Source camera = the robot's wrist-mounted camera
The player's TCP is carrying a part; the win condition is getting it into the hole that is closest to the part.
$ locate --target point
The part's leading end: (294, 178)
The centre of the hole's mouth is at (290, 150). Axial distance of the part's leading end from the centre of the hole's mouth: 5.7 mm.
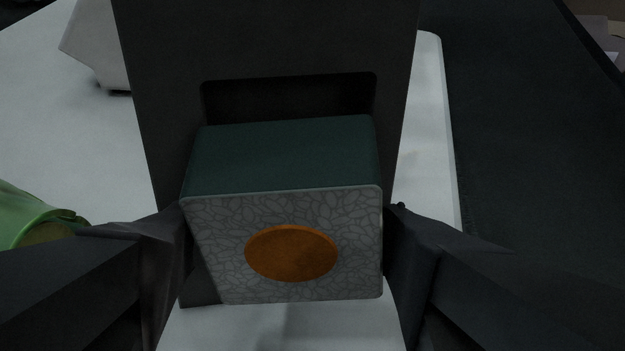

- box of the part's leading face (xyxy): [196, 109, 375, 232]
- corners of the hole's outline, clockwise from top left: (198, 81), (378, 70), (363, 203), (216, 218)
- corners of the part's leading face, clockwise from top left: (196, 122), (372, 109), (375, 223), (233, 232)
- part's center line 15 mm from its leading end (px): (292, 229)
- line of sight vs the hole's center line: 36 deg
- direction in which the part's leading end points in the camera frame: [0.01, -0.71, 0.71]
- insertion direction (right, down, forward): [-0.17, -0.61, 0.78]
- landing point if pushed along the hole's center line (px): (291, 163)

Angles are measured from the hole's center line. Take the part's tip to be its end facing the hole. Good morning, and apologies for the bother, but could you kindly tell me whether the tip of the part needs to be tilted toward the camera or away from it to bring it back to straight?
Away

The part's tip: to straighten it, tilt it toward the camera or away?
Away, by 5°.

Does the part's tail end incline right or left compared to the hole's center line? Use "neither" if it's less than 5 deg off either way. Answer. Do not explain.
left

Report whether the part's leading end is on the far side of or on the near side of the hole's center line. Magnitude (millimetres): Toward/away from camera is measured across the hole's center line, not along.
3.9 mm to the far side

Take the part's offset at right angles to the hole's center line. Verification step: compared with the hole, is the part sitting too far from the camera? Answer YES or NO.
YES

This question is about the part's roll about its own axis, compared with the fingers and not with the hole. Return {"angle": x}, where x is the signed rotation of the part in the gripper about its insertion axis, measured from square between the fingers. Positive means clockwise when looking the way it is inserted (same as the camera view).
{"angle": -12}

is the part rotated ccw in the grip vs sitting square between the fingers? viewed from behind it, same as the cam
yes

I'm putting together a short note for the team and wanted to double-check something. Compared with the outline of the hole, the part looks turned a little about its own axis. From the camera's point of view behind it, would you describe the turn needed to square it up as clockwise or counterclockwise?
Clockwise

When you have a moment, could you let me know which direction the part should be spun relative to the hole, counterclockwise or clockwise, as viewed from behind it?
Clockwise
